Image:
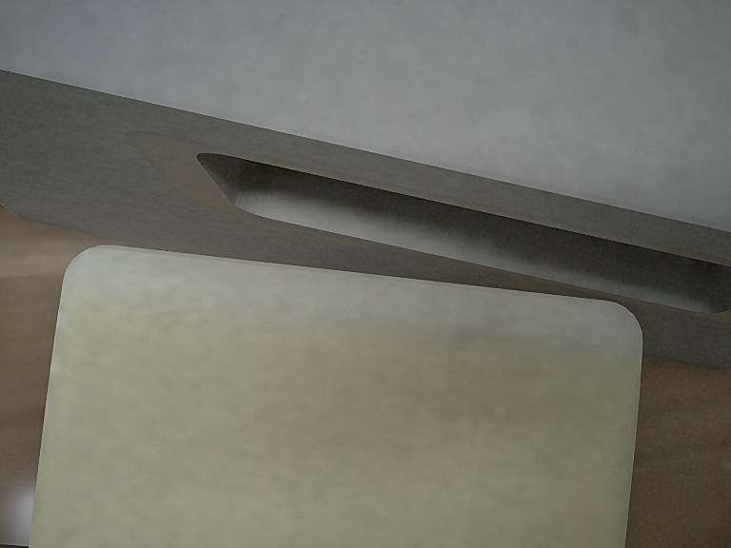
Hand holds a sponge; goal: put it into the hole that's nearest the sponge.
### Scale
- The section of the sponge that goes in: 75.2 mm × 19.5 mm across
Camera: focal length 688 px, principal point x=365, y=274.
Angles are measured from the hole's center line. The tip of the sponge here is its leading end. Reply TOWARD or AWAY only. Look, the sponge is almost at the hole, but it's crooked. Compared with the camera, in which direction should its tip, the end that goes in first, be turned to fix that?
AWAY
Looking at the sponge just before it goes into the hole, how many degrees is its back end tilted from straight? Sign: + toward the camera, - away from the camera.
-12°
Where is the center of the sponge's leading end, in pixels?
x=373, y=275
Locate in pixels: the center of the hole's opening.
x=483, y=241
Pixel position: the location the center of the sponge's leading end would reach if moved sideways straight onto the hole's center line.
x=474, y=296
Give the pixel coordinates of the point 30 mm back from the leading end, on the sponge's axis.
x=349, y=502
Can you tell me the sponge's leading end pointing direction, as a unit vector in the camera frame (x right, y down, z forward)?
[0.11, -0.99, 0.05]
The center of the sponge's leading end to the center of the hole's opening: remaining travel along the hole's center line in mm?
7.8 mm
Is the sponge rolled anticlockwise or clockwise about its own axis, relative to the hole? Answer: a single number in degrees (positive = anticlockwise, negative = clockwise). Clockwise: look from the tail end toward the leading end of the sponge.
-2
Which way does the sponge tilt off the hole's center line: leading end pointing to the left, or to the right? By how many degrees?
Left, 5°
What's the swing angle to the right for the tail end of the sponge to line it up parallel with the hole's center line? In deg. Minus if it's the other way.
-5
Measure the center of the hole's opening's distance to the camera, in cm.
9.5 cm
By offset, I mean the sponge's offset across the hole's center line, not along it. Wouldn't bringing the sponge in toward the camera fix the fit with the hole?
No
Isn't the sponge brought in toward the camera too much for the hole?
Yes
